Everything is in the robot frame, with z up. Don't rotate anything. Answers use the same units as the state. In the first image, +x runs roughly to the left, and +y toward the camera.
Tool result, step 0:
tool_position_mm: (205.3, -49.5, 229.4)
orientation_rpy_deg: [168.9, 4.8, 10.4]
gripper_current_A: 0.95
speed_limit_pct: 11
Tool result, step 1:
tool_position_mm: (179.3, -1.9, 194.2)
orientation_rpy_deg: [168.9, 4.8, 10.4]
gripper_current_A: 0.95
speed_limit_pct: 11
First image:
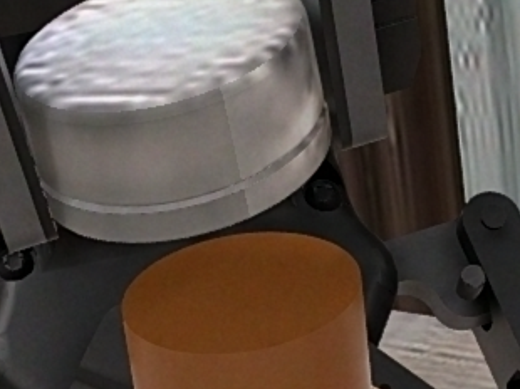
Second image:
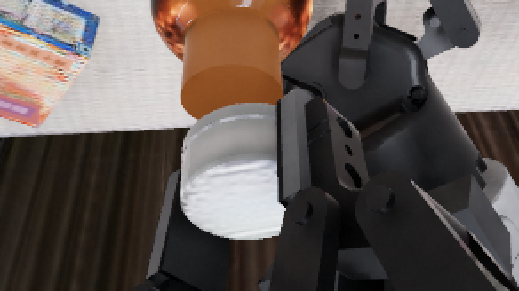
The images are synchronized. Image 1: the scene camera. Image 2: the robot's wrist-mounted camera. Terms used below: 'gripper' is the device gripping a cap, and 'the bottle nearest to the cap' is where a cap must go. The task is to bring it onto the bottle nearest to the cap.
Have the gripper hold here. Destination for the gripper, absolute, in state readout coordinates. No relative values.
(179.3, -1.9, 194.2)
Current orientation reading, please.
[168.9, 4.8, 10.4]
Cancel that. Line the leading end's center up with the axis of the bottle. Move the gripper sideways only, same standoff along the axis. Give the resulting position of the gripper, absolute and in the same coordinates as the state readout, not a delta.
(174.6, 0.9, 194.2)
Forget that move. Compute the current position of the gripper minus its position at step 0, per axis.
(-26.0, 47.6, -35.2)
